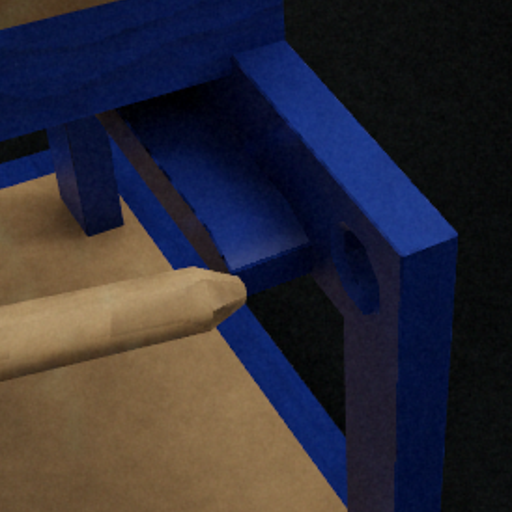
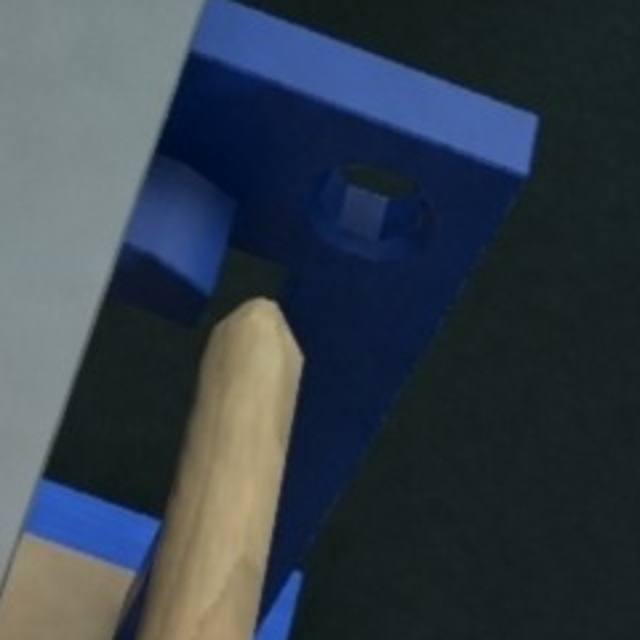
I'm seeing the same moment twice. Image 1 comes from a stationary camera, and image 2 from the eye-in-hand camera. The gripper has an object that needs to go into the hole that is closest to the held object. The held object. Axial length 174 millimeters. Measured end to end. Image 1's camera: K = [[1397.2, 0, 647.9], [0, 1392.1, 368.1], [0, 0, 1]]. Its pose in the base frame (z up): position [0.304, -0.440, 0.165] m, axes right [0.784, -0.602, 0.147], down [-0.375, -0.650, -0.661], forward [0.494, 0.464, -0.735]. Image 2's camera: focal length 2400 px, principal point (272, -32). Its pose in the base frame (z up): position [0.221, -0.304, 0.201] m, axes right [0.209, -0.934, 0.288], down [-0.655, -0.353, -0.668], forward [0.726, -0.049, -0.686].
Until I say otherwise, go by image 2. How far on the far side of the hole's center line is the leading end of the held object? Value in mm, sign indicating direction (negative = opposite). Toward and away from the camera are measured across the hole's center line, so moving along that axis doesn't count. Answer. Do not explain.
2.7
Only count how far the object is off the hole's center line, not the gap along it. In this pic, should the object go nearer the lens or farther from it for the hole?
Nearer
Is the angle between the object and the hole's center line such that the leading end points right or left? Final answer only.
Left
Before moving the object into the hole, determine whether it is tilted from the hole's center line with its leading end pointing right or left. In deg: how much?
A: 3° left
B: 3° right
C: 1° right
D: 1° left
A
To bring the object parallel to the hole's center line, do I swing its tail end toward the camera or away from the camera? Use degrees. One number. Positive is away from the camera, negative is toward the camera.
12
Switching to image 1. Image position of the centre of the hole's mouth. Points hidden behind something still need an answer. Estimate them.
(355, 268)
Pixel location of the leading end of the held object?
(241, 290)
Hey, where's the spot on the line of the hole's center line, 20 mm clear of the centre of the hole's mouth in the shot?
(202, 327)
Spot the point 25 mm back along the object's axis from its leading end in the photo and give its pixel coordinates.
(37, 335)
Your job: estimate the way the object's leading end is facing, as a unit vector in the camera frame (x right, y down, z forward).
[0.73, -0.24, 0.64]
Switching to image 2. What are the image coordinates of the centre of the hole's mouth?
(371, 212)
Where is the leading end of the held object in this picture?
(262, 312)
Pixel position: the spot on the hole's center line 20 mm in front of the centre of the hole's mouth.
(328, 387)
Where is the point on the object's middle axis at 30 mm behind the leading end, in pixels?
(210, 559)
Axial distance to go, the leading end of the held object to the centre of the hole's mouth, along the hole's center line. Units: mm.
12.1 mm
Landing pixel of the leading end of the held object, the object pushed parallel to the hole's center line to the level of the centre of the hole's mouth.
(290, 210)
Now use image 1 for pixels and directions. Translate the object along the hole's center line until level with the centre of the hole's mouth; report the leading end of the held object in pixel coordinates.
(329, 256)
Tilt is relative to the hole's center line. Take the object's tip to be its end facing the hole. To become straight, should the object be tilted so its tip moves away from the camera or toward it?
It should be tilted so its tip moves toward the camera.
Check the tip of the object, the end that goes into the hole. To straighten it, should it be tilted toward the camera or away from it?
Toward the camera
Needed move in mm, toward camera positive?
7.2 mm
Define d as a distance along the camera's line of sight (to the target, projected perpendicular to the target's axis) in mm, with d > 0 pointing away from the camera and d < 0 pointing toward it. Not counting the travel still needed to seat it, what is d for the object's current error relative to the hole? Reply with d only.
7.2
